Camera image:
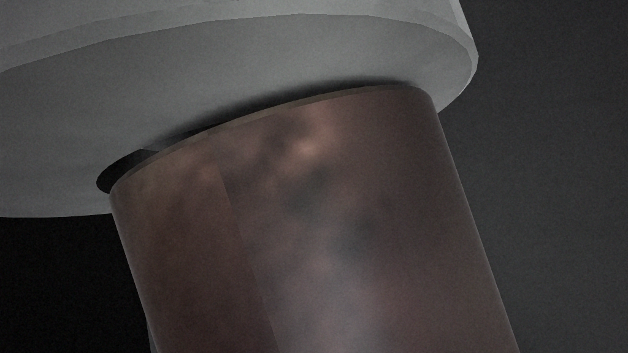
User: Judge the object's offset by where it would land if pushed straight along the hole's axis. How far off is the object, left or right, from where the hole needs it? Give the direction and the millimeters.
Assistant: 8.2 mm right

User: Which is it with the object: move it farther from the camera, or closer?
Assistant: Move it farther from the camera, 11.8 mm.

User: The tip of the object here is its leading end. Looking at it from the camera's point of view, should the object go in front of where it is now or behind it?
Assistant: behind

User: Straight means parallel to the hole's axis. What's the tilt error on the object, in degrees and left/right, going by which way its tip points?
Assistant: 3° left

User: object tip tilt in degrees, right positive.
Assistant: -3

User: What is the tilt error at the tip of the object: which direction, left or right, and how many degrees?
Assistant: Left, 3°
